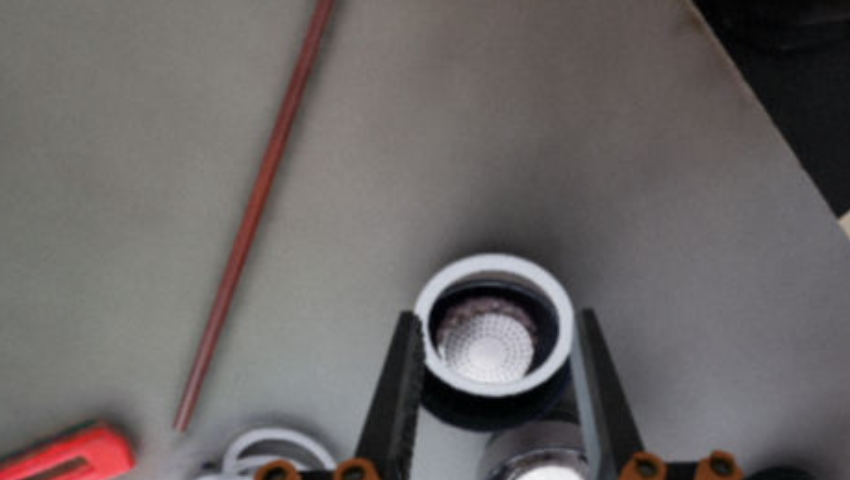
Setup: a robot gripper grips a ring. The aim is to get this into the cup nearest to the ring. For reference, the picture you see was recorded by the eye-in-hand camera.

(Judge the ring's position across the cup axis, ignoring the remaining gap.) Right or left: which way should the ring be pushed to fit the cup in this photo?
It should be pushed to the left.

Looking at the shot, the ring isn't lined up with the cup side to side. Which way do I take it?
Left

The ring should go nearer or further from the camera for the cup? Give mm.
Further, 17 mm.

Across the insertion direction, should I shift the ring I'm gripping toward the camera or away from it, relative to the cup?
I should shift it away from the camera.

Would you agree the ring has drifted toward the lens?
Yes

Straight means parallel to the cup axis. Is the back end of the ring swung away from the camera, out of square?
Yes

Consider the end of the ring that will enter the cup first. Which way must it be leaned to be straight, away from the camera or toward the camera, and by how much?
Away from the camera, 4.6°

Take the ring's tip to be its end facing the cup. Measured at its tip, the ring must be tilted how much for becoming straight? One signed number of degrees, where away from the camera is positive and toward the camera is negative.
+4.6°
